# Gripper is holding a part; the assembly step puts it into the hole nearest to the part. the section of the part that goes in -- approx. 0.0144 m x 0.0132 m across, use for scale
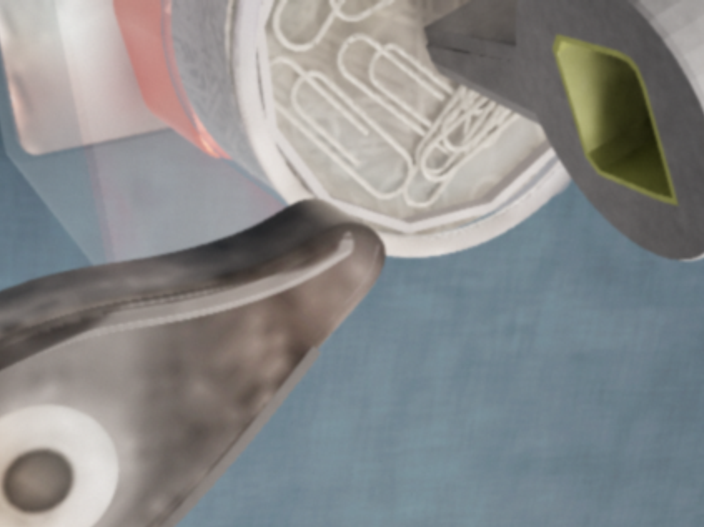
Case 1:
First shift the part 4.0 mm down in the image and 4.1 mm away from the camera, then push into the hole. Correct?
No. That move goes the wrong way. Tilt the part's tail end 5° up in the image, pivoting on its leading end. Shift the part 4.0 mm down in the image and 4.1 mm toward the camera. Then push it straight in.
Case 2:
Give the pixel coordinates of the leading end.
(360, 224)
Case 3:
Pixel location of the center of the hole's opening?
(612, 118)
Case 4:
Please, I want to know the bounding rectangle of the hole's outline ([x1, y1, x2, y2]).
[552, 38, 673, 201]
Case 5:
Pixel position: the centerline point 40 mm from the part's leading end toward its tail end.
(57, 443)
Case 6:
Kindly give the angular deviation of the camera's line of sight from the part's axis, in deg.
76°
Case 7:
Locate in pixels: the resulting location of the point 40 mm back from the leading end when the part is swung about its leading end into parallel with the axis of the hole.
(38, 415)
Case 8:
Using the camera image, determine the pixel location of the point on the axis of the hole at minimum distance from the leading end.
(388, 252)
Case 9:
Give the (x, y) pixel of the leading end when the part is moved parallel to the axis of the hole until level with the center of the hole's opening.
(579, 95)
